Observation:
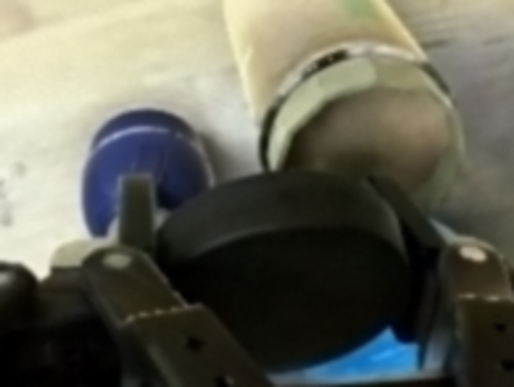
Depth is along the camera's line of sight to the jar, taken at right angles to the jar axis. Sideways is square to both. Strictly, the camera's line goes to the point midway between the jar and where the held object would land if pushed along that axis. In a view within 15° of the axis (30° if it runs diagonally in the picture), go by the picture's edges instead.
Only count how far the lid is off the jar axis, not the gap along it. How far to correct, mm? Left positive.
-24.9 mm
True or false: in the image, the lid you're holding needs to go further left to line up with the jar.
False
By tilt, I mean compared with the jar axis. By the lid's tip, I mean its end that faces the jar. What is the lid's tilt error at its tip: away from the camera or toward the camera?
The tip is off by 9° toward the camera.
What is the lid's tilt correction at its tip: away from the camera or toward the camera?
The tip needs 9° away from the camera.
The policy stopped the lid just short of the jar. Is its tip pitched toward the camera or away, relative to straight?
Its tip is pitched toward the camera.
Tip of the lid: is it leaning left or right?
Right.
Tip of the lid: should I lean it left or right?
Left.
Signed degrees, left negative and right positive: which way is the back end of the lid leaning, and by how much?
-3°
